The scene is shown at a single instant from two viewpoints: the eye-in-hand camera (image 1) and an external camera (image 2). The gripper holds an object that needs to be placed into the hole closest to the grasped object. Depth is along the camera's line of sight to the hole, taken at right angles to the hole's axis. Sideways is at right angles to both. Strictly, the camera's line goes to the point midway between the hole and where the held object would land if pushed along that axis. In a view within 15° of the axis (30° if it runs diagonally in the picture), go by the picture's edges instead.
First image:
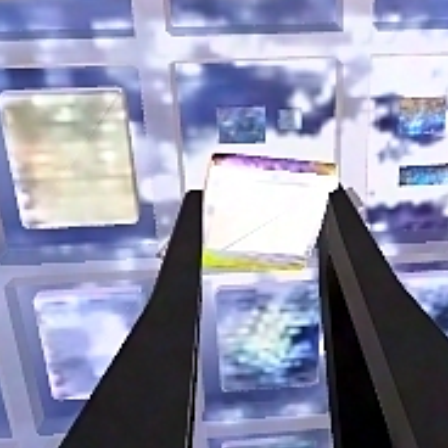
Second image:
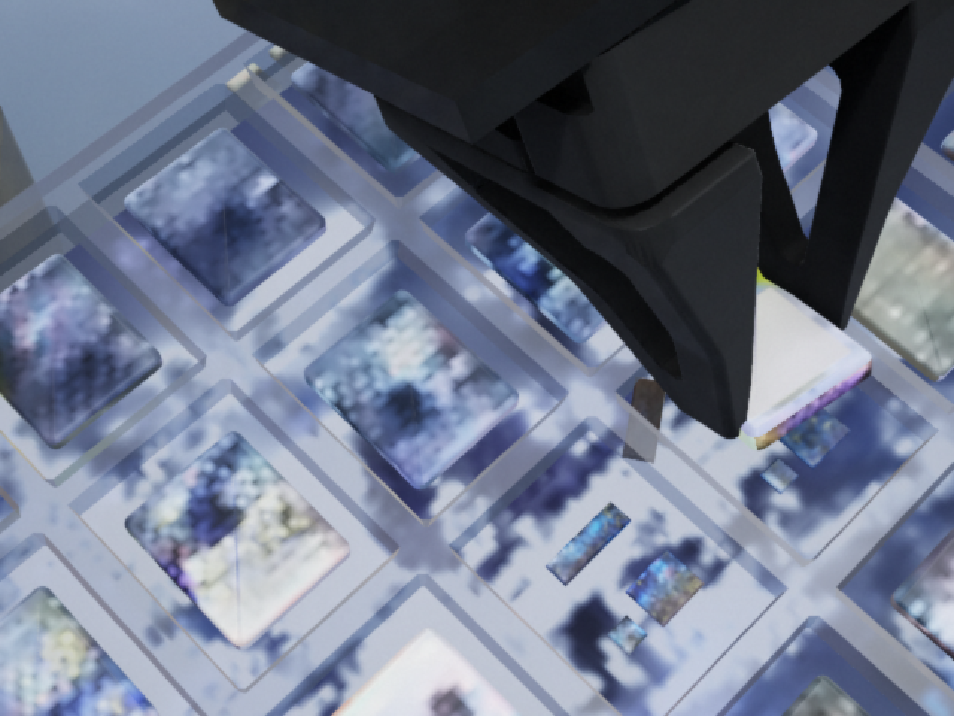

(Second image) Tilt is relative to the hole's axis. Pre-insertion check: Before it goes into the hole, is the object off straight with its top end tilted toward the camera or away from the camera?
Its top end is tilted 7° away from the camera.
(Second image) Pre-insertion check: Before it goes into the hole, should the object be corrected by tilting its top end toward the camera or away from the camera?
Its top end should be tilted 7° toward the camera.
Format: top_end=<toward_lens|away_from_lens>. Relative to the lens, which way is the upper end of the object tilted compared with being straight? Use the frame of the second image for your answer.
top_end=away_from_lens
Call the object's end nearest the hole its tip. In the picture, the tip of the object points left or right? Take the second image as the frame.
right
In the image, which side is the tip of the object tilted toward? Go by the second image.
Right
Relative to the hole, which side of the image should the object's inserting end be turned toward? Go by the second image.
Left
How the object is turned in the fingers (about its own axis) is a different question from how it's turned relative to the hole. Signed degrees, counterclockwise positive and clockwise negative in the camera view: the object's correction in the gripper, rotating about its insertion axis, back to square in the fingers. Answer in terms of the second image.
7°
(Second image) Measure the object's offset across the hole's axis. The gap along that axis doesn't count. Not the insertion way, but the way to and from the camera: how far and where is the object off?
3 mm too far from the camera
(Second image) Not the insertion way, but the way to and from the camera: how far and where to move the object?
3 mm closer to the camera
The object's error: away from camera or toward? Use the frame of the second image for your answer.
Away from the camera.
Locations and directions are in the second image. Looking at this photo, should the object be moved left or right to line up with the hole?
It should be moved right.
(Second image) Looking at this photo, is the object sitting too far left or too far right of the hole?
It's sitting too far left.
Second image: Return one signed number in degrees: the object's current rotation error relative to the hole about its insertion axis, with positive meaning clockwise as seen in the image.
11
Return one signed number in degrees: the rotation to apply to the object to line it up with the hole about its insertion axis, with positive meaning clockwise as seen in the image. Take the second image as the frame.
-11
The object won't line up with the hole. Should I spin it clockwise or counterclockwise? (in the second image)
Spin it 11° counterclockwise.
